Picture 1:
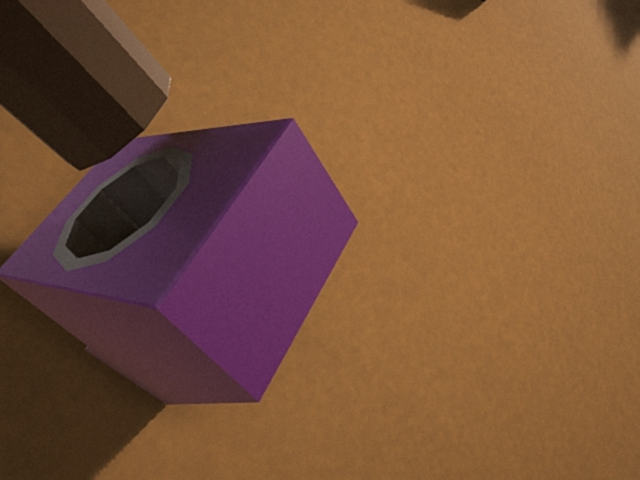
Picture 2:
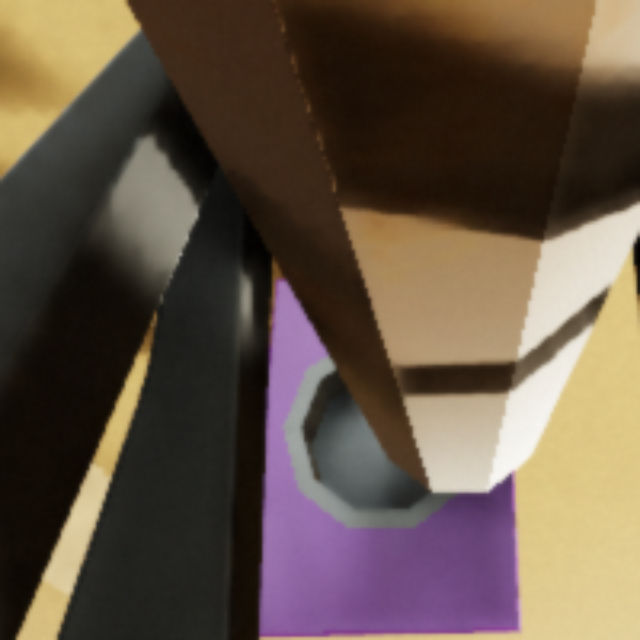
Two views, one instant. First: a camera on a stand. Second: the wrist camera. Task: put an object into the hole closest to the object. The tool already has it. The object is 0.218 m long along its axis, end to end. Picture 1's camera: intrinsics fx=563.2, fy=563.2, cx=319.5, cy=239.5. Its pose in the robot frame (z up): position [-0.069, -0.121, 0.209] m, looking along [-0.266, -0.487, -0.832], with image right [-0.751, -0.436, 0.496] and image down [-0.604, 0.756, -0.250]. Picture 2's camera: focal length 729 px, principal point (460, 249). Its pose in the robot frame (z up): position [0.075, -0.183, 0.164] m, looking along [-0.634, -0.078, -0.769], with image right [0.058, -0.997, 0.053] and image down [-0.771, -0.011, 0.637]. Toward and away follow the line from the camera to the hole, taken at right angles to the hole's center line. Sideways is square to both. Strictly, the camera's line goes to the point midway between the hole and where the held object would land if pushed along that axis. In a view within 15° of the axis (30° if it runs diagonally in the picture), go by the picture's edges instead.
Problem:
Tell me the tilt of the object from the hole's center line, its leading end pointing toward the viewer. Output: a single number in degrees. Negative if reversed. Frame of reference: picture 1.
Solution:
-1

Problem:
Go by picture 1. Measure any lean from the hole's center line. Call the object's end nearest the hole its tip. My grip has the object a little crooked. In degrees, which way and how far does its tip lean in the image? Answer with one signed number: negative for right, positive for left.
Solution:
-4°

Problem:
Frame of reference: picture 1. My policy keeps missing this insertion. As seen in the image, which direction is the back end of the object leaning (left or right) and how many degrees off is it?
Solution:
Left, 4 degrees

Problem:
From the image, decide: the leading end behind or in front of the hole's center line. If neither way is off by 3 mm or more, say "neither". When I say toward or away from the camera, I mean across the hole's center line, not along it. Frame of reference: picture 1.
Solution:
Behind
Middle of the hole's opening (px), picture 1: (122, 204)
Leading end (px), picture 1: (120, 121)
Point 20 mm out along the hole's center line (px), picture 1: (68, 148)
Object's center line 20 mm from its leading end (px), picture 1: (61, 62)
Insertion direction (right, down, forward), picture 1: [0.46, 0.65, 0.60]
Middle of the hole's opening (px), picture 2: (384, 427)
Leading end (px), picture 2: (458, 409)
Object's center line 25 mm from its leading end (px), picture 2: (457, 378)
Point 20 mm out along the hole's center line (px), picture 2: (382, 408)
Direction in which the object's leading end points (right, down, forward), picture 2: [0.00, 0.42, 0.91]
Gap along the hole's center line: 14.9 mm
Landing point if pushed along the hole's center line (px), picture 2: (453, 423)
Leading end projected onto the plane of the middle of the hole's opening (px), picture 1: (155, 162)

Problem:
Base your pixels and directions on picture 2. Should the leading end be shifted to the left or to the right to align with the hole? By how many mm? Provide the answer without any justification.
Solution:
16.2 mm left

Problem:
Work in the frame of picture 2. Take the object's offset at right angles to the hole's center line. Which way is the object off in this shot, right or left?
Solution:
It's off to the right.
